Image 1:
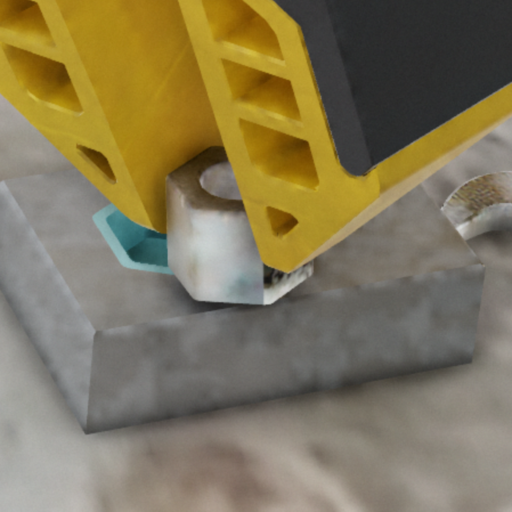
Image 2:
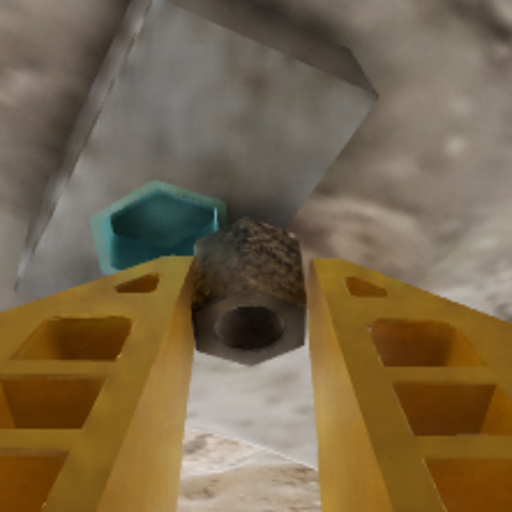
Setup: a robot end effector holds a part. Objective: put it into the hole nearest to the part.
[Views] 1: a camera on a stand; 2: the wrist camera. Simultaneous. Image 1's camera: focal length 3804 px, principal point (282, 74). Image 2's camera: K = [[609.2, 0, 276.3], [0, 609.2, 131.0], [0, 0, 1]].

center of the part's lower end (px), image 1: (240, 268)
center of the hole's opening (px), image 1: (180, 229)
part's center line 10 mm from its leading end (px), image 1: (239, 204)
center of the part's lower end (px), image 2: (248, 260)
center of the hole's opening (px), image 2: (162, 238)
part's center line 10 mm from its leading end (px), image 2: (249, 307)
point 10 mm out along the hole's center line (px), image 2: (163, 283)
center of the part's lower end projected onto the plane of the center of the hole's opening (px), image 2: (246, 248)
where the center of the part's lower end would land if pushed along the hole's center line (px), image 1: (238, 285)
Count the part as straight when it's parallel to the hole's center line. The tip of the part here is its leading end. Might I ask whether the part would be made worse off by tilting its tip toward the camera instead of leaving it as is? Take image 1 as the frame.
Yes
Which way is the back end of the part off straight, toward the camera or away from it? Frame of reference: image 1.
Away from the camera, by 3°.
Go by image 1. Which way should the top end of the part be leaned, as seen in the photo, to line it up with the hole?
Right
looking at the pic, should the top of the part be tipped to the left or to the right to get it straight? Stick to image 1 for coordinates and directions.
right
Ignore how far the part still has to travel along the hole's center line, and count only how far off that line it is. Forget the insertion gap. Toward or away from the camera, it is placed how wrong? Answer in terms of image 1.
Too much toward the camera
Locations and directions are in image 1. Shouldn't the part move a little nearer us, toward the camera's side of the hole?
No
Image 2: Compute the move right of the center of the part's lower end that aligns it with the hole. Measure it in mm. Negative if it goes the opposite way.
-13.7
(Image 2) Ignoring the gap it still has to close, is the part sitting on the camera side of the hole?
No
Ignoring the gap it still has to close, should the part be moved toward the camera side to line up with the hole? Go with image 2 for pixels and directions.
Yes
